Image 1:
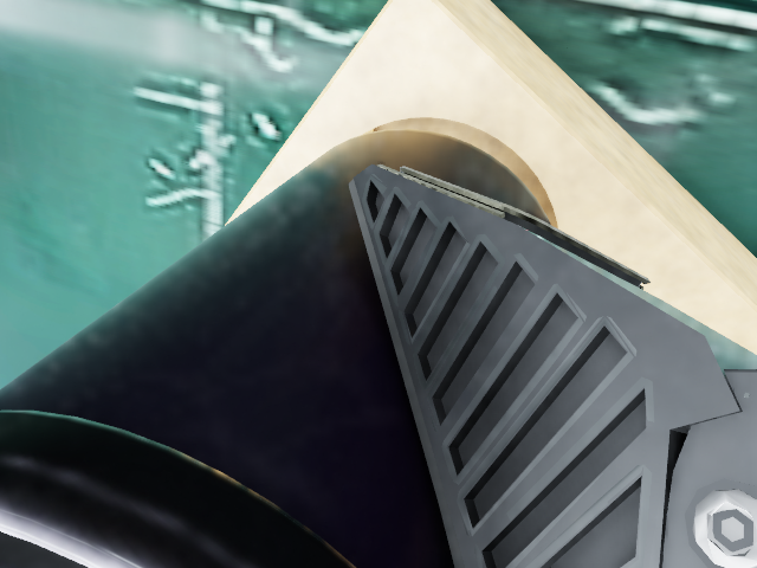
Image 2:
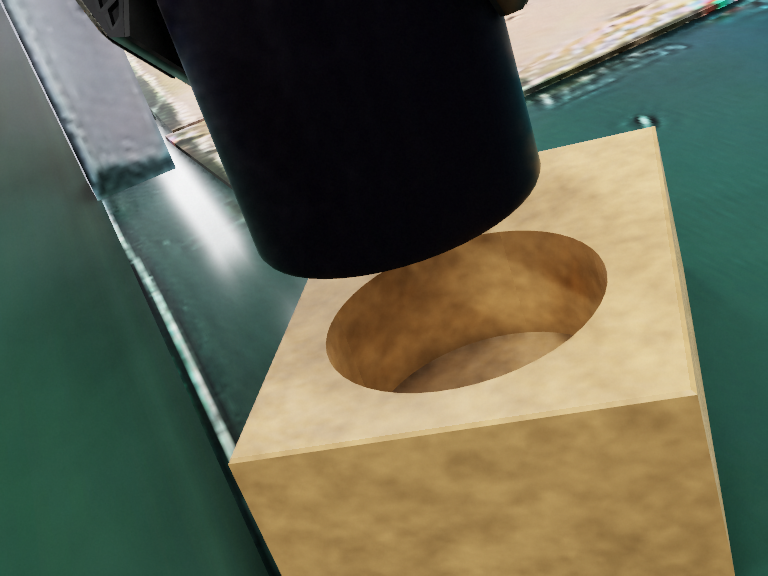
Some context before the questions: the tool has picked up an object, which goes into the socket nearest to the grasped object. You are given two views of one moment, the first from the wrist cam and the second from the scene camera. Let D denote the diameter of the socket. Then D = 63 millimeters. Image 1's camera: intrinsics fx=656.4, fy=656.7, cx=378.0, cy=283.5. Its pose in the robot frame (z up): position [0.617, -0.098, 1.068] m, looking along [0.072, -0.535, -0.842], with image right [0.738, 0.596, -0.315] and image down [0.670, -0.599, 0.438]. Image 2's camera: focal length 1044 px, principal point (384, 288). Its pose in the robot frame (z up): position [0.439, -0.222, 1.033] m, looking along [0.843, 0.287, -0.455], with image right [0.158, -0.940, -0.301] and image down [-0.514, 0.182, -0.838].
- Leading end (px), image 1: (413, 272)
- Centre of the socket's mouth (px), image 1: (429, 244)
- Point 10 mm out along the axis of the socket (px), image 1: (418, 260)
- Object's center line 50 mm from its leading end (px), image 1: (319, 420)
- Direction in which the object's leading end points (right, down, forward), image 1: [0.32, -0.45, 0.84]
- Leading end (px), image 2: (396, 202)
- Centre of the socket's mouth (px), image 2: (462, 303)
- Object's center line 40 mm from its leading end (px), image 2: (336, 16)
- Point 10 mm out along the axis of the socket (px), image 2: (450, 265)
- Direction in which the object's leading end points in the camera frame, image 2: [0.29, 0.84, 0.45]
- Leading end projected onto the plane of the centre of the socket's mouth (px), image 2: (433, 311)
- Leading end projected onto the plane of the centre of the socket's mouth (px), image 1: (443, 225)
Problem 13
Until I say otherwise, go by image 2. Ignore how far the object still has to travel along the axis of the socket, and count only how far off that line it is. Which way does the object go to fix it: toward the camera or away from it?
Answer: Toward the camera, 0.8 mm.
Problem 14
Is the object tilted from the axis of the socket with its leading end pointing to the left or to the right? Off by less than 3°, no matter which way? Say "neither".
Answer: neither
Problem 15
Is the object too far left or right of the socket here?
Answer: left
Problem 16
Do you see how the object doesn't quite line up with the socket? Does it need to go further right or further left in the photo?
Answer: It needs to go further right.
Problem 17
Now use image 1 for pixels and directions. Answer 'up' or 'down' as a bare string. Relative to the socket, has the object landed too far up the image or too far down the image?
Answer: up
